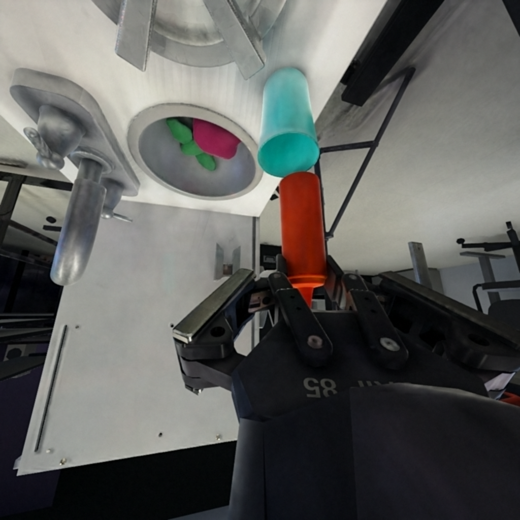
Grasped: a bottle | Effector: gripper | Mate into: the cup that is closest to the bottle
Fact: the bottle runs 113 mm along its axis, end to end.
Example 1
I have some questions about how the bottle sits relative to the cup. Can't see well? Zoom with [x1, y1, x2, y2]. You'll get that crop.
[200, 110, 450, 360]
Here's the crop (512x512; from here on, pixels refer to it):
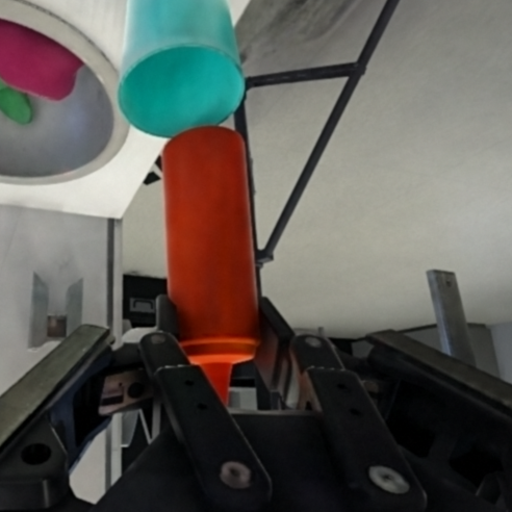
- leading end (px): [202, 150]
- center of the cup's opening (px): [179, 98]
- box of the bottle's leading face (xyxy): [161, 123, 244, 172]
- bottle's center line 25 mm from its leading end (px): [205, 202]
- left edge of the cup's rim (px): [120, 106]
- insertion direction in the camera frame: [0.00, -0.97, 0.24]
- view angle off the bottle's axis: 56°
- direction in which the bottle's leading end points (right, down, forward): [-0.01, -0.97, 0.23]
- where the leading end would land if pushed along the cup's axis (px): [201, 138]
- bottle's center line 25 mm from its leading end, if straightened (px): [204, 201]
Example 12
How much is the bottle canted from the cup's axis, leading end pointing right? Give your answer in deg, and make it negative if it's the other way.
-1
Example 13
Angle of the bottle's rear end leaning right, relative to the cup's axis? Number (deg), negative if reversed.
+1
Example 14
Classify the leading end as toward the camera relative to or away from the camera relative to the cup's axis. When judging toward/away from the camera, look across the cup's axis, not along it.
away
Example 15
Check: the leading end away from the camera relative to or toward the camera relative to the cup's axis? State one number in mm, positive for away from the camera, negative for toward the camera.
+25.6
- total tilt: 1°
